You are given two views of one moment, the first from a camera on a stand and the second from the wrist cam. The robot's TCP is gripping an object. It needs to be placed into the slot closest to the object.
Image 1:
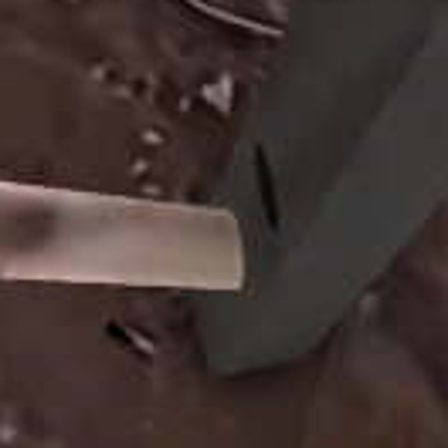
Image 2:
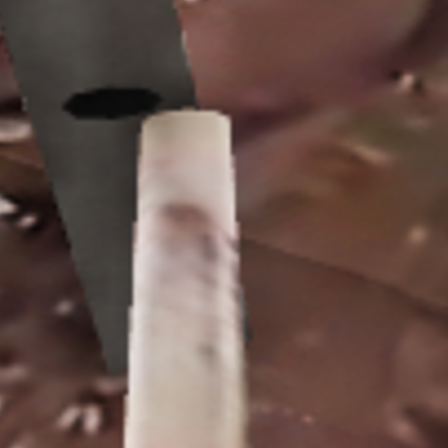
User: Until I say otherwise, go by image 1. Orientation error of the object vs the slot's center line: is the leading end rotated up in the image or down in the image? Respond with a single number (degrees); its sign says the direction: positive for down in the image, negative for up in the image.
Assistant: 12
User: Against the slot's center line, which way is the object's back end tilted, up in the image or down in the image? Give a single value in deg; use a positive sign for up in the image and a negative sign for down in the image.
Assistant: 12
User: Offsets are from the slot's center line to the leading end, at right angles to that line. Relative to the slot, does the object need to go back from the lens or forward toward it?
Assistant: Back from the lens, 5.5 mm.
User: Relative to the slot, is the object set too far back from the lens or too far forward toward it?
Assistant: Too far forward toward the lens, 5.5 mm.
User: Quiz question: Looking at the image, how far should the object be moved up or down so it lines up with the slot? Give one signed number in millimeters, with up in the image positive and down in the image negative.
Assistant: +9.9 mm
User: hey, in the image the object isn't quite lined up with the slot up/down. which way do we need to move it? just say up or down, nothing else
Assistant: up
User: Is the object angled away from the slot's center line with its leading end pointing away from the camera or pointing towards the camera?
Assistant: away
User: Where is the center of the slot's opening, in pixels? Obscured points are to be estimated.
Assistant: (266, 187)
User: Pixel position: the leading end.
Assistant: (235, 249)
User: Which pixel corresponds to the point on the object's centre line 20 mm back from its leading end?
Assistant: (118, 239)
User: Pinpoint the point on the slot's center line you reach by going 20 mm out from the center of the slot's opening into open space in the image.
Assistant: (150, 198)
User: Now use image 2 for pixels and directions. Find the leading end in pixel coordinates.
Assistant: (185, 121)
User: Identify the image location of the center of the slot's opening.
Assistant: (111, 103)
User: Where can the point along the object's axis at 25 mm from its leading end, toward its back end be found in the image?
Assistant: (185, 199)
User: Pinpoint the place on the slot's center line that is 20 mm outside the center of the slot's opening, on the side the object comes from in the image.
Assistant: (124, 189)
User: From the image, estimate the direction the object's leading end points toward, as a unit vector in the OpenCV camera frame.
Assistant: [0.03, -0.30, 0.95]
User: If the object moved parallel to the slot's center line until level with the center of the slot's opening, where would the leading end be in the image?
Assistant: (177, 85)
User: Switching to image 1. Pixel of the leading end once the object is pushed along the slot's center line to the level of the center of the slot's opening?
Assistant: (284, 243)
